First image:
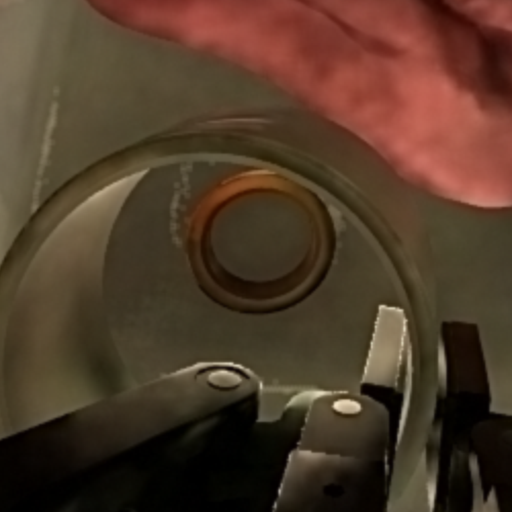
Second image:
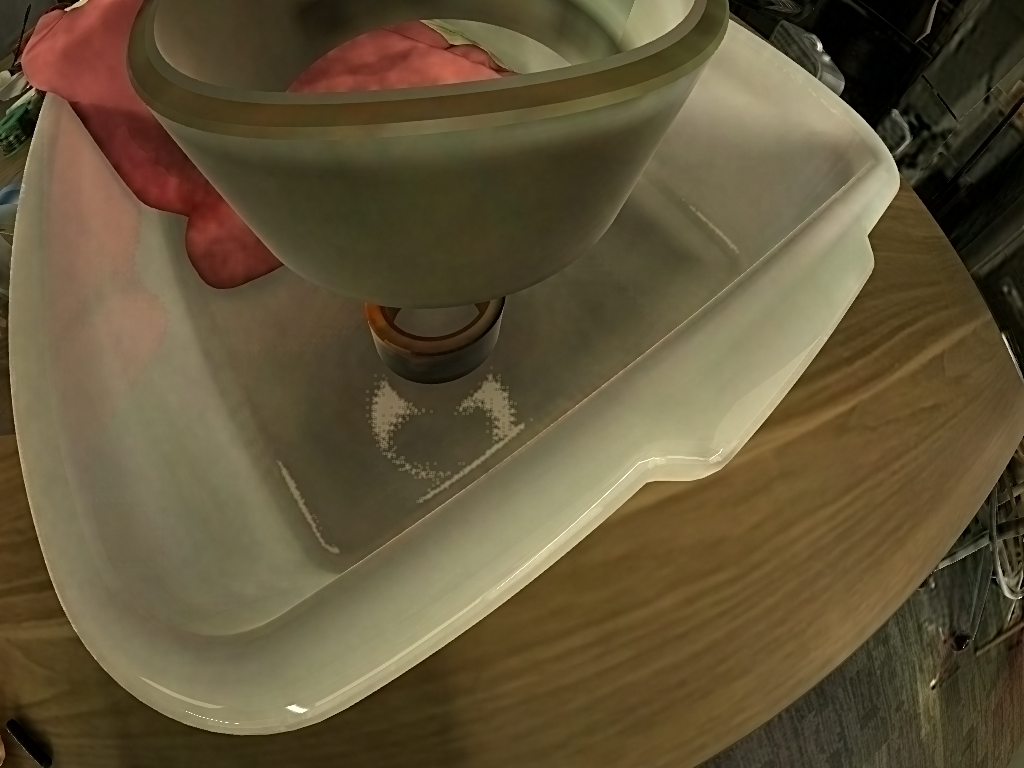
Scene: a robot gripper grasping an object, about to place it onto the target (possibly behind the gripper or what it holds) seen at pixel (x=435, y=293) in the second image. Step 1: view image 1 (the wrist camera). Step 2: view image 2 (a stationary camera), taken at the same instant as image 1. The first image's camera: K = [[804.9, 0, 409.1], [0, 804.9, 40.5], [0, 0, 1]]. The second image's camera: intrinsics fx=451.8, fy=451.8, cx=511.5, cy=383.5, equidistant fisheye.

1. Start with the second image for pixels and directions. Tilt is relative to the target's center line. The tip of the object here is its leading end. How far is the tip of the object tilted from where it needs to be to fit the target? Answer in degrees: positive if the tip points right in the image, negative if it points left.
+3.2°
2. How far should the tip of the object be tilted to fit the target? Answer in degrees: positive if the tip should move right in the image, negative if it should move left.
-3.2°
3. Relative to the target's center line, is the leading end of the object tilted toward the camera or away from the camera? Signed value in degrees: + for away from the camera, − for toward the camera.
13.6
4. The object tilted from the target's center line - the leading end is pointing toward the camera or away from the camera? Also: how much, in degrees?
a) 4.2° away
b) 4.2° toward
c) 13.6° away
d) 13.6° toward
c
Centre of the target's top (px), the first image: (261, 244)
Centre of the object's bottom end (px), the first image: (258, 284)
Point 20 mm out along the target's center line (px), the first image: (260, 254)
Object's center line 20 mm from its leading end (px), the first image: (238, 316)
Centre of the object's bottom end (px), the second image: (431, 118)
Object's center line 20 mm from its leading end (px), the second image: (425, 47)
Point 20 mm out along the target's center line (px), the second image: (434, 254)
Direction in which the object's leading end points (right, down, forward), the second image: [-0.09, 0.16, 0.98]
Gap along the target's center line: 66.9 mm
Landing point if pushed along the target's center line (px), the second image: (435, 294)
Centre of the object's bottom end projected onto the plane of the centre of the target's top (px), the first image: (260, 245)
